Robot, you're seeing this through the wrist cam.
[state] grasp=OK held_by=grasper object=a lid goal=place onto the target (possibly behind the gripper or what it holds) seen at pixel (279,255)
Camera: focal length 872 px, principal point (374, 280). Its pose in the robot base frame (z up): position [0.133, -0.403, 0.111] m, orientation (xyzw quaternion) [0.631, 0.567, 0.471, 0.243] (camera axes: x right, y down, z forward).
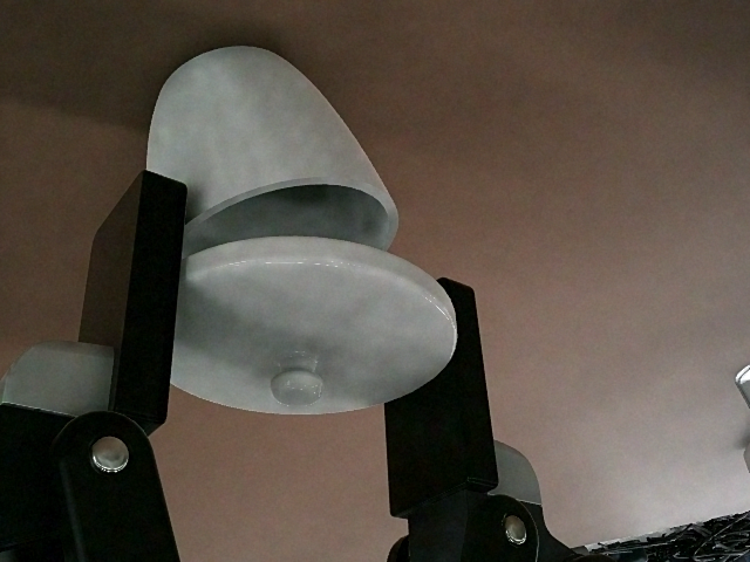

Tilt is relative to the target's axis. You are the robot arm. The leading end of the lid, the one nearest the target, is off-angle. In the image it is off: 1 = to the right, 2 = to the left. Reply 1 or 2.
1
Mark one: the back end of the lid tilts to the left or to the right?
left
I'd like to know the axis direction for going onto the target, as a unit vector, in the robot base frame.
[0.00, 0.00, -1.00]
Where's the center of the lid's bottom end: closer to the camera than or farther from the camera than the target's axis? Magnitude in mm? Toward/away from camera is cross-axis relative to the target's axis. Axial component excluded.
0 mm
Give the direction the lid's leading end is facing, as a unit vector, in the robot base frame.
[0.07, 0.30, -0.95]
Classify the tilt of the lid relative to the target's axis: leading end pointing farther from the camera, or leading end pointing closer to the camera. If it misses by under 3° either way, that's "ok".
Farther
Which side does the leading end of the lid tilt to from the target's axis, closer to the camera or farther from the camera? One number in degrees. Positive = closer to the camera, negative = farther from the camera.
-7
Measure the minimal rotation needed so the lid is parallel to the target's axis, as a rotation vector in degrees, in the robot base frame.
[-18, 4, 0]
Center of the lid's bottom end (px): (298, 325)
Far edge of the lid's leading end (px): (316, 393)
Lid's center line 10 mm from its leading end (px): (297, 380)
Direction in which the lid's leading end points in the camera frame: [-0.02, -0.84, 0.54]
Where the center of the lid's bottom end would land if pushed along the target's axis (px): (276, 255)
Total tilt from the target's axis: 18°
